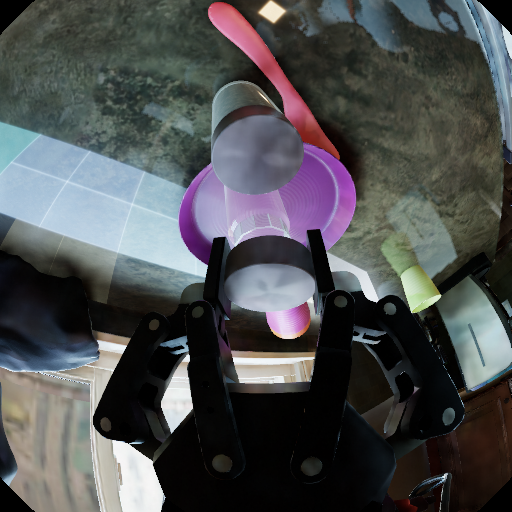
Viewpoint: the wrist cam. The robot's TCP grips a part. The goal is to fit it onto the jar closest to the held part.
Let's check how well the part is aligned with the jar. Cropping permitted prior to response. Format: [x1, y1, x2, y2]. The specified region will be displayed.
[190, 140, 370, 320]
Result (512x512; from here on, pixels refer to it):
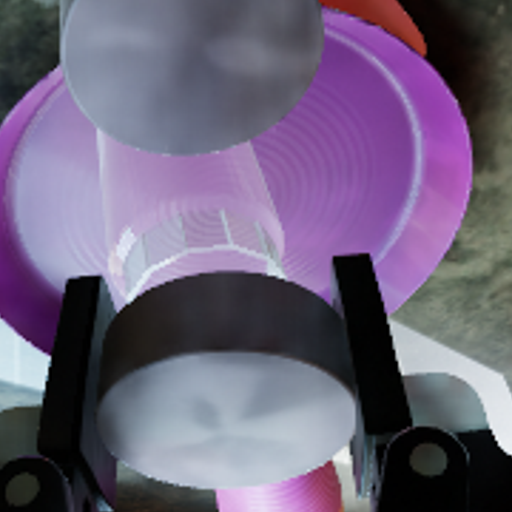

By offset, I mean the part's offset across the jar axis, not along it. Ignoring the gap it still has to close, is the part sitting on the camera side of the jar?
Yes

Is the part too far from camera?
No
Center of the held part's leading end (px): (225, 357)
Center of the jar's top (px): (207, 302)

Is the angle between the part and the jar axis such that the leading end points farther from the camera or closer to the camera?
Farther
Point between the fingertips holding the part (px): (224, 293)
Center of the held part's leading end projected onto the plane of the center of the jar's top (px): (198, 238)
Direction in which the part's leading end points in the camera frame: [0.01, -0.76, 0.64]

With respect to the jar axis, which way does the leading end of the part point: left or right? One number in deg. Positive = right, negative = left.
8

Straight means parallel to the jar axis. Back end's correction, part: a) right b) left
a
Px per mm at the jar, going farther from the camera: 2.8
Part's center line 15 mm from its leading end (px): (228, 431)
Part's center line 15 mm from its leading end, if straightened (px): (242, 432)
